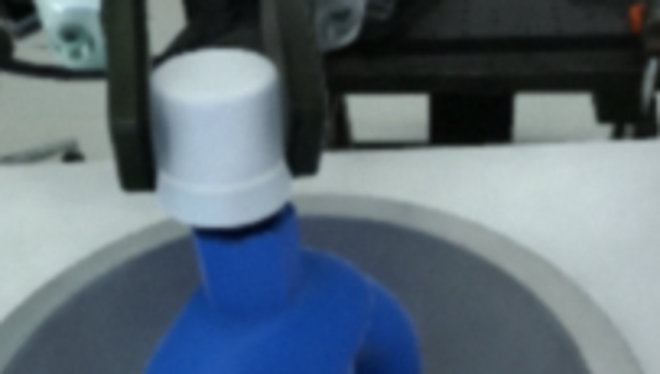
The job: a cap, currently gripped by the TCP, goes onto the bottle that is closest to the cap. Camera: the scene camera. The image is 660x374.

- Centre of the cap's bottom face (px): [224, 189]
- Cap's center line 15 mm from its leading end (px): [217, 115]
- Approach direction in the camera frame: [0.11, 0.77, 0.62]
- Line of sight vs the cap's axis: 59°
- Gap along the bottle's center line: 4 mm
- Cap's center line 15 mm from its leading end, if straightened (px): [211, 116]
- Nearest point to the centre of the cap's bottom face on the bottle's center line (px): [237, 192]
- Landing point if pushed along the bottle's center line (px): [228, 209]
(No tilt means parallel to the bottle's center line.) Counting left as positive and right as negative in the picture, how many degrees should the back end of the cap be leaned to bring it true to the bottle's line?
4°
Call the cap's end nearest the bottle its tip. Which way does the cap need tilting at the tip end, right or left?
Right
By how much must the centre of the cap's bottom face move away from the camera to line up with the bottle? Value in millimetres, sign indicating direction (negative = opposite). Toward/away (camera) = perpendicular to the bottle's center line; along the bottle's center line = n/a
-2
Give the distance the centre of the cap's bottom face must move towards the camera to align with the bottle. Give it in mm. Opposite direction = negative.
2
